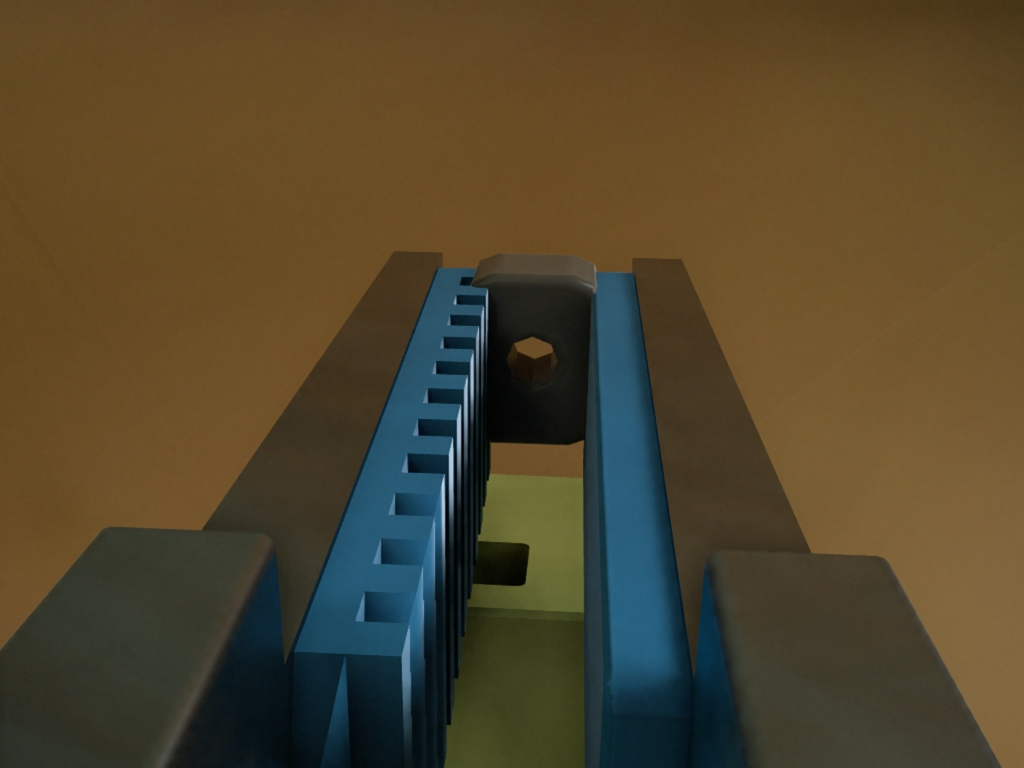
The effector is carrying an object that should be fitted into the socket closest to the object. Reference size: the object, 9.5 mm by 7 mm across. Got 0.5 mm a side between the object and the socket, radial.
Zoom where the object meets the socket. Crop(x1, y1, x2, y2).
crop(290, 170, 740, 620)
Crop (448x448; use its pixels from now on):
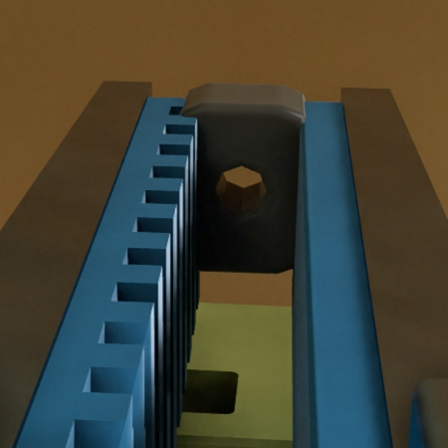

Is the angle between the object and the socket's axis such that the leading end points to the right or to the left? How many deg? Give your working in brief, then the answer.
Leading end at (240, 257)
10 mm back along its center line: (243, 127)
If it were straight, that would be at (245, 124)
The difference has a component of 1.6 px to the left
At about 13.92 px/mm, that's 1.6 / 13.92 = 0.1 mm
Its back end leans asin(0.1 / 10) = 1° that way, so its leading end points to the right
=> Right, 1°

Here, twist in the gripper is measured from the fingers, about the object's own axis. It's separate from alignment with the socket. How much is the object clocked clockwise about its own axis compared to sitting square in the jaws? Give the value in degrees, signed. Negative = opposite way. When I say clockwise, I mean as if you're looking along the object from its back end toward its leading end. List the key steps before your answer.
Across its leading end, its midline runs from (179, 254) to (301, 259)
Square in the fingers, that would run from (179, 254) to (301, 259)
So it's rolled about 0°
=> 0

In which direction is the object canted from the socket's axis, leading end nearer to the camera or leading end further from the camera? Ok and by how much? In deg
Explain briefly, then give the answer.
If it were straight, the object would be seen about 73° from end-on
It's seen about 68° from end-on
Its back end leans 73 - 68 = 5° nearer to the camera, so its leading end points further from the camera
=> Further, 5°

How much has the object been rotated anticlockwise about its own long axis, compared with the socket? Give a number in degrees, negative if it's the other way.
0

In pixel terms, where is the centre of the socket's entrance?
(168, 388)

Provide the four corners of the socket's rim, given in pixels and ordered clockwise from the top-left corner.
(108, 365), (239, 371), (234, 414), (91, 407)

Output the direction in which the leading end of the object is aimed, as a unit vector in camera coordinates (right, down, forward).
[-0.02, 0.94, 0.35]

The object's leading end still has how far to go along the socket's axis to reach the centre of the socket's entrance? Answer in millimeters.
10.7 mm

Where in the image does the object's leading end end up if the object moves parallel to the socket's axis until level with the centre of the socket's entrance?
(236, 389)

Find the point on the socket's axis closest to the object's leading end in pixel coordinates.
(170, 255)

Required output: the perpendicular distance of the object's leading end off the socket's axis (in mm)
5.2 mm
